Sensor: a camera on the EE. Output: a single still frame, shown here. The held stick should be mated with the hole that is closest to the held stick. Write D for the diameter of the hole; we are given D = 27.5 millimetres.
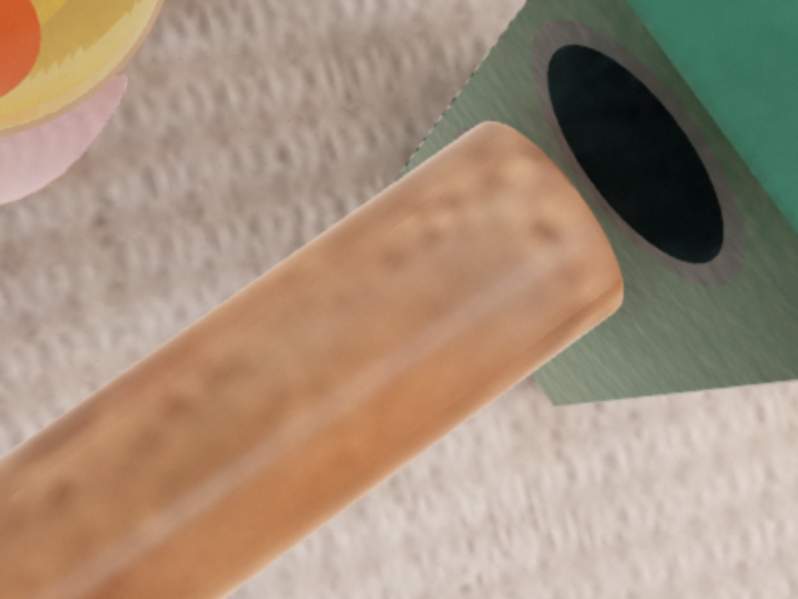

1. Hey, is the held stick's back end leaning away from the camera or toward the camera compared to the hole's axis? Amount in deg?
1 degree away
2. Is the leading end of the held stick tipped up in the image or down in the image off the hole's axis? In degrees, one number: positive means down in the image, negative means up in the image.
0
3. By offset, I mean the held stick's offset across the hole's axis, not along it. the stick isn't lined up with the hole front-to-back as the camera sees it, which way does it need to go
forward, toward the camera
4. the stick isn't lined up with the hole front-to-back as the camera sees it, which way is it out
back, away from the camera
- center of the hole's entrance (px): (630, 156)
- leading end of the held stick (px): (550, 214)
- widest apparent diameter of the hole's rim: 261 px
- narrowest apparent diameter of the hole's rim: 104 px
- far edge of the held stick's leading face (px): (524, 232)
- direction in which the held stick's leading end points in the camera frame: [0.81, -0.57, 0.13]
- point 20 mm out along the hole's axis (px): (481, 261)
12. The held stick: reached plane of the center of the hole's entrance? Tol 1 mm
no
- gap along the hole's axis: 7.3 mm
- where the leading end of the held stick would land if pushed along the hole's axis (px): (600, 178)
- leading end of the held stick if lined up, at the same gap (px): (577, 194)
